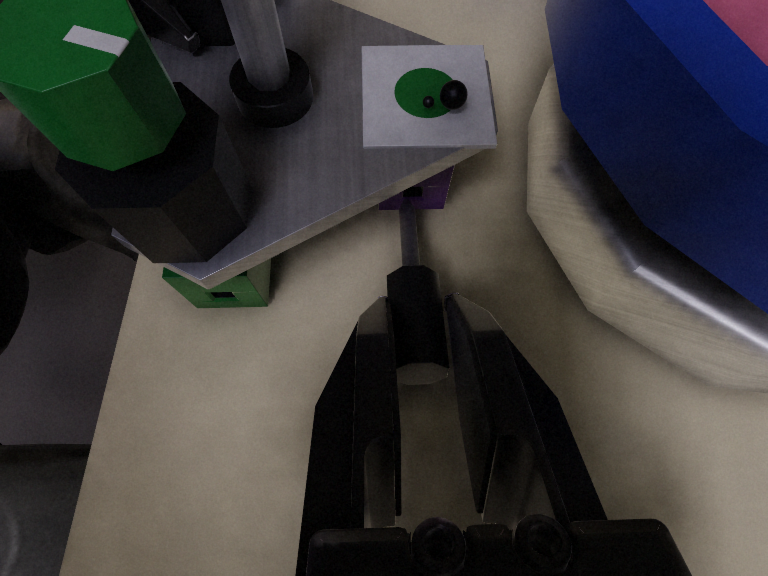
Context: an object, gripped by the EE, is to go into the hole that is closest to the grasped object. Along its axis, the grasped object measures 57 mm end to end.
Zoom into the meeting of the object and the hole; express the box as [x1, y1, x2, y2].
[350, 120, 520, 290]
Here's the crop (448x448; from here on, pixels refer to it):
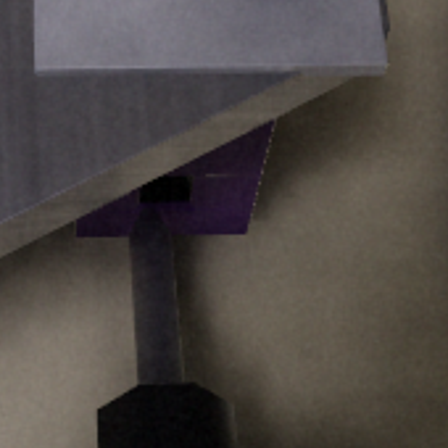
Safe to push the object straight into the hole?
Not yet. Tilt the object's back end 11 degrees away from the camera, pivoting on its leading end. Move the object 0.24 cm right and 0.22 cm away from the camera. Then guide it straight in.
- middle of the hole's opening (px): (166, 192)
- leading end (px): (147, 212)
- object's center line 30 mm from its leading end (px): (164, 426)
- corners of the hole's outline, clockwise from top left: (141, 178), (194, 176), (190, 205), (140, 207)
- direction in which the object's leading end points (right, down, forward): [-0.03, -0.84, 0.54]
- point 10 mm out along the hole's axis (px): (170, 265)
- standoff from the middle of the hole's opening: 0.39 cm
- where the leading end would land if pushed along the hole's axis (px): (146, 183)
